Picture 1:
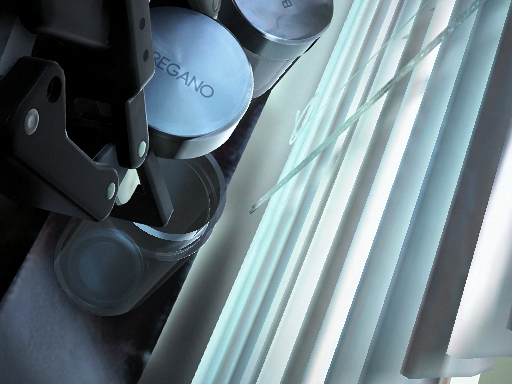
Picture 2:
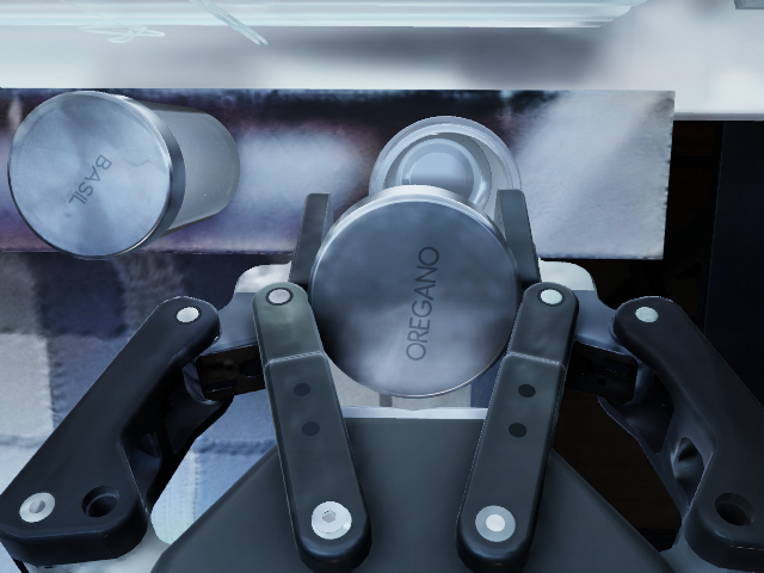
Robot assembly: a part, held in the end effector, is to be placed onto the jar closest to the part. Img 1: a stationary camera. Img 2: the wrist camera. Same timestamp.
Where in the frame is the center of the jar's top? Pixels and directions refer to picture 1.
(171, 184)
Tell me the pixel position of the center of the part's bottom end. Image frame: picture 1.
(169, 92)
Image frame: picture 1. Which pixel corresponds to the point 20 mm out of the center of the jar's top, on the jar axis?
(191, 160)
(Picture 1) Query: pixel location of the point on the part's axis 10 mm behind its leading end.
(176, 75)
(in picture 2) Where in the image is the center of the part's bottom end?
(414, 283)
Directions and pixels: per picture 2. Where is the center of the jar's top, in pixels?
(447, 198)
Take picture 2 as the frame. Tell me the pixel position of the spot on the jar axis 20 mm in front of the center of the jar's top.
(450, 205)
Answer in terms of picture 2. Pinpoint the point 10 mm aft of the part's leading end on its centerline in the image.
(414, 296)
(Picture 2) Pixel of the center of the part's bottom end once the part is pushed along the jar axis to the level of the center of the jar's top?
(414, 259)
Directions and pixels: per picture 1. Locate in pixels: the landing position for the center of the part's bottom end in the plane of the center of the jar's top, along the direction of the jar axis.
(137, 140)
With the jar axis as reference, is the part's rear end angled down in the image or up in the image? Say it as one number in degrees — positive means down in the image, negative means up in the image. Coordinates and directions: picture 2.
+5.1
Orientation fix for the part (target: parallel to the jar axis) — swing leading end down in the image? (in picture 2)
yes
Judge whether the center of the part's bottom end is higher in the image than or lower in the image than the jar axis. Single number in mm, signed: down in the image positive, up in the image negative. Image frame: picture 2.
+16.3
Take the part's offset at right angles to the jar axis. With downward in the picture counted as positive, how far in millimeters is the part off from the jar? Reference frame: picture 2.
+16.3 mm
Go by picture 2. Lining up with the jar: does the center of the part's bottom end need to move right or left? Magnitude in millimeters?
right, 8.4 mm
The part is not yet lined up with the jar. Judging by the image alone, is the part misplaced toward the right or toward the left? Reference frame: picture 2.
Toward the left
